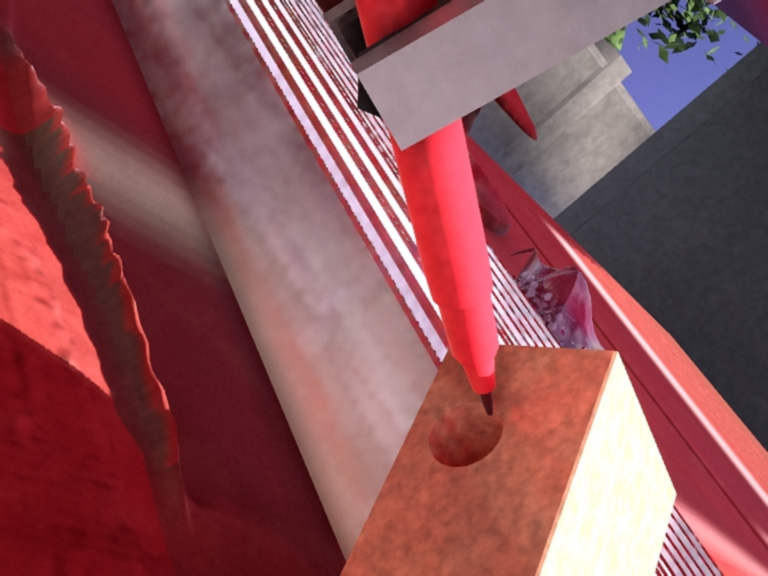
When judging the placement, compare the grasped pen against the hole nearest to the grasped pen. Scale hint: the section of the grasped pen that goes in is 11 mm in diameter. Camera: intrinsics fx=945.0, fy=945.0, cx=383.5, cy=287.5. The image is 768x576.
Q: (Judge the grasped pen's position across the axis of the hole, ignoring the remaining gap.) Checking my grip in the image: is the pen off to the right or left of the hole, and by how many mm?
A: Right, 6 mm
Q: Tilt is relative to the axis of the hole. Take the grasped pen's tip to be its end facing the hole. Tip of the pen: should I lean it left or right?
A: Right.
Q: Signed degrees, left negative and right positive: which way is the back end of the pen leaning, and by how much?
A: +12°
